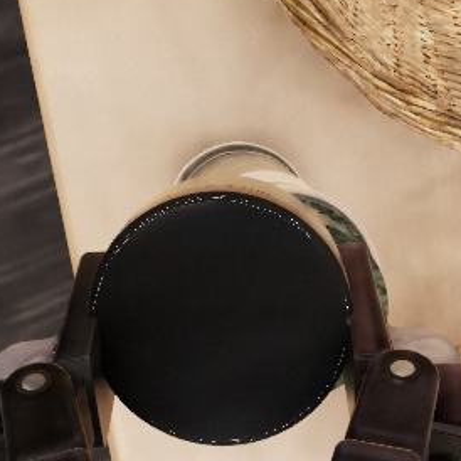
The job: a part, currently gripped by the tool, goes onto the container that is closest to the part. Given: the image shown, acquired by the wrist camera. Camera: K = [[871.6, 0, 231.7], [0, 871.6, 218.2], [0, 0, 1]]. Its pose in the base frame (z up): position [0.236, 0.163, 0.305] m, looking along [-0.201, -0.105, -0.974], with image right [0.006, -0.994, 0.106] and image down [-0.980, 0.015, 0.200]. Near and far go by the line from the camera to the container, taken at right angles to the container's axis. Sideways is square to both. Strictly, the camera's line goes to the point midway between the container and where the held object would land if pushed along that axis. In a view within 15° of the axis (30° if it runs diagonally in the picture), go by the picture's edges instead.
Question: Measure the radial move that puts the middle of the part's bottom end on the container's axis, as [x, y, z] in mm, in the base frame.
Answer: [-8.1, -17.5, 0.0]
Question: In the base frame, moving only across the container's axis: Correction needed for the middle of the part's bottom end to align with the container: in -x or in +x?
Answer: -x
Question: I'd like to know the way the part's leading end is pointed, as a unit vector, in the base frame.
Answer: [0.00, -0.15, -0.99]
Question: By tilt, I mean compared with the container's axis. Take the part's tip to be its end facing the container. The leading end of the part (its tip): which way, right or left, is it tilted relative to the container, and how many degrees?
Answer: Right, 8°
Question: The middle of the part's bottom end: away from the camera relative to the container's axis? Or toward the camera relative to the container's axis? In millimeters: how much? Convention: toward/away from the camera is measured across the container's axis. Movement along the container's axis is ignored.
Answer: toward, 14.8 mm
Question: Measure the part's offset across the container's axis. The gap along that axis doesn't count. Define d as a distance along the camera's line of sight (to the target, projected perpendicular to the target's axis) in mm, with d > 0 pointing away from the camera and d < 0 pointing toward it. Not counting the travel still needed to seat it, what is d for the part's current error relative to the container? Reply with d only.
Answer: -14.8
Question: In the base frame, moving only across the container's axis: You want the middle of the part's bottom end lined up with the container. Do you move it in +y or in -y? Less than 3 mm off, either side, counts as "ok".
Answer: -y
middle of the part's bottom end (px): (225, 293)
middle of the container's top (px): (297, 312)
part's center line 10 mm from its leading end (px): (222, 308)
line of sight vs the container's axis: 21°
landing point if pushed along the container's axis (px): (219, 278)
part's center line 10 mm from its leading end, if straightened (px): (230, 308)
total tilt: 9°
